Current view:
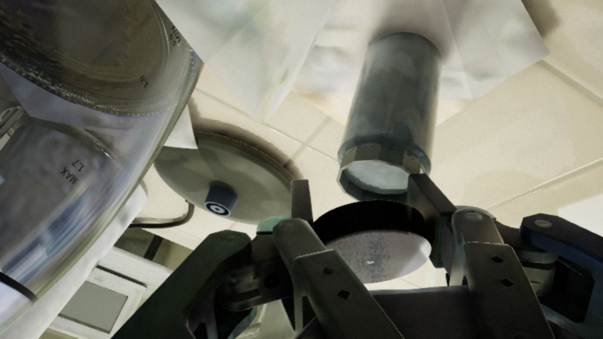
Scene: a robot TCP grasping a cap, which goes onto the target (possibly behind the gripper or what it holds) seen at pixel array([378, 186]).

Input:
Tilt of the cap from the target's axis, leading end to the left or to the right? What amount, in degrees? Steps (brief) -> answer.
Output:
Leading end at (365, 231)
10 mm back along its center line: (369, 255)
If it were straight, that would be at (360, 255)
The difference has a component of 8.5 px to the right
At about 2.77 px/mm, that's 8.5 / 2.77 = 3.1 mm
Its rear end leans asin(3.1 / 10) = 18° that way, so its leading end points to the left
So: Left, 18°

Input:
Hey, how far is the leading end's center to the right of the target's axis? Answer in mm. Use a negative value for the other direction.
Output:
-1.6

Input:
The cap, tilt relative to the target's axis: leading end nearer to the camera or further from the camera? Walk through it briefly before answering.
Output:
Leading end at (365, 231)
10 mm back along its center line: (369, 255)
If it were straight, that would be at (360, 255)
The difference has a component of 0.6 px nearer to the camera
At about 1.08 px/mm, that's 0.6 / 1.08 = 0.6 mm
Its rear end leans asin(0.6 / 10) = 3° that way, so its leading end points further from the camera
So: Further

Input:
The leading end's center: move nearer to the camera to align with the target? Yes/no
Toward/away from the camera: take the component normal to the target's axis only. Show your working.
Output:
Leading end at (365, 231), target at (378, 186)
Gap along the axis ≈ 28.4 mm
Pushed straight on, it lands at (377, 171)
Its miss has a component of 13.8 px nearer to the camera
Scale that way ≈ 1.29 px/mm
Offset = 13.8 / 1.29 = 10.7 mm
So: No

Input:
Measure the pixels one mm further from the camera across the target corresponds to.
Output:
1.2

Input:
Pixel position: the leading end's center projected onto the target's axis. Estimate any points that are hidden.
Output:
(367, 244)
